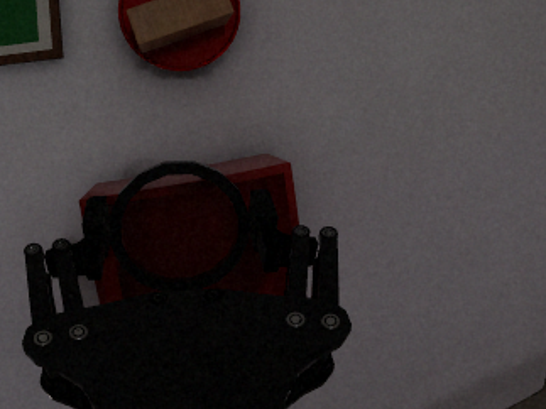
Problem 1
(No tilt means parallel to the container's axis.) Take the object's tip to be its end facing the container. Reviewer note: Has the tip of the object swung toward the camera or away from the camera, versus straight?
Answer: The tip has swung 4° toward the camera.

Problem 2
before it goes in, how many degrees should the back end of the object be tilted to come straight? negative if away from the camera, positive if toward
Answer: +4°

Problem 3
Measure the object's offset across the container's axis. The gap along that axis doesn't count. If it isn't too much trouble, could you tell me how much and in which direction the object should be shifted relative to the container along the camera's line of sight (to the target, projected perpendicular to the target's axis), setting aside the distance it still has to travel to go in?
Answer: 29 mm away from the camera

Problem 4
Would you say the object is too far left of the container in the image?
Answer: Yes
